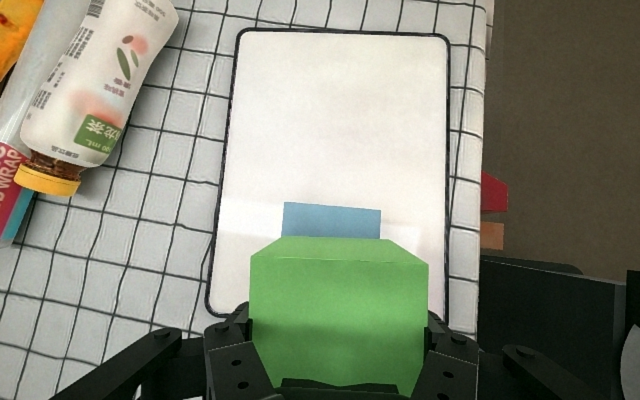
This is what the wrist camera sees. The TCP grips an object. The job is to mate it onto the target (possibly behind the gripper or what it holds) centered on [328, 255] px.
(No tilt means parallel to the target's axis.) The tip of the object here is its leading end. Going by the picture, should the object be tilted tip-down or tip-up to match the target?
tip-down

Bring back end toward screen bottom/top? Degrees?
Toward screen top, 6°

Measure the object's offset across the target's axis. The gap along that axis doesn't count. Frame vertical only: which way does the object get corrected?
Toward the top

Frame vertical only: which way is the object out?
Toward the bottom

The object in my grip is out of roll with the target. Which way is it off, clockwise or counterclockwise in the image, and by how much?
Counterclockwise, by 3°.

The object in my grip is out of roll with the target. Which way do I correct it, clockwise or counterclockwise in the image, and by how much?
Clockwise, by 3°.

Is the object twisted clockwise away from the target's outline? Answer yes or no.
No

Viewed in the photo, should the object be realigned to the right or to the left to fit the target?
Left

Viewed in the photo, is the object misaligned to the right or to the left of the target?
Right

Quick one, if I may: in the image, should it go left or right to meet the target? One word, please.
left
